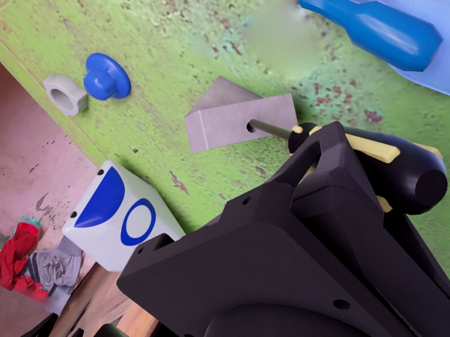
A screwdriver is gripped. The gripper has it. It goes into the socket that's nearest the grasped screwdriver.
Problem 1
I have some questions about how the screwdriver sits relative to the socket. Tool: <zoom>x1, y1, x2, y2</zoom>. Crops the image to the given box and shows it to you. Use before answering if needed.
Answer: <zoom>190, 80, 290, 180</zoom>
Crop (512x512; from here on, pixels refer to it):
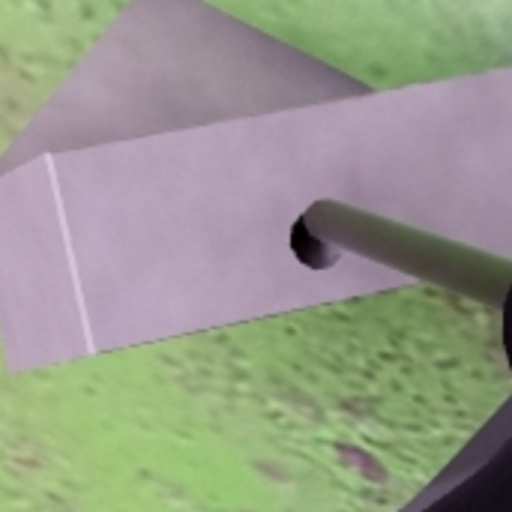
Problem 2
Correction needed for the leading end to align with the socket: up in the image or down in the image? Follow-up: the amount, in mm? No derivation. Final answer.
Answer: 4 mm down
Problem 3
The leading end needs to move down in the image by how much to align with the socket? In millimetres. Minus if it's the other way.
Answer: +4
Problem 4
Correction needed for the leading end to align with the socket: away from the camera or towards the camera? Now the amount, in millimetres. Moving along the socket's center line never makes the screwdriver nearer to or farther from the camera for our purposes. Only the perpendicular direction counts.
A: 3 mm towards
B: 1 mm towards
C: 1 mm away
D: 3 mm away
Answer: D
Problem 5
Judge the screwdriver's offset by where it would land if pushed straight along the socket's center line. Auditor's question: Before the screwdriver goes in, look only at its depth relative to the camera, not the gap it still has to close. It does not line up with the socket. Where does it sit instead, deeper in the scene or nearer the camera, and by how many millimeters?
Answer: Nearer the camera, 3 mm
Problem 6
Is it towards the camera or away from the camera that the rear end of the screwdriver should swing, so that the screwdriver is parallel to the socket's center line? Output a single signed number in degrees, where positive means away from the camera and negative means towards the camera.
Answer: +8.8
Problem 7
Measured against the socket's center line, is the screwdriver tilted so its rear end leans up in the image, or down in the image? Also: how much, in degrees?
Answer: 11.4° down
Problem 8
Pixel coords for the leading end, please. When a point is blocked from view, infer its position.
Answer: [303, 211]
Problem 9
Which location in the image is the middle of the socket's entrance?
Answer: [317, 239]
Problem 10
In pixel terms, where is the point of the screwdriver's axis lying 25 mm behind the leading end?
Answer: [359, 232]
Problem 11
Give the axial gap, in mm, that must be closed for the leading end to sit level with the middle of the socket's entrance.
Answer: 6 mm
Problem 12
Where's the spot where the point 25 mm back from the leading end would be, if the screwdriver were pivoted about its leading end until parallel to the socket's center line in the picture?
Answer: [375, 188]
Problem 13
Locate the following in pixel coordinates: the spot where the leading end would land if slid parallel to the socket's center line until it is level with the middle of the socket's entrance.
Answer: [287, 216]
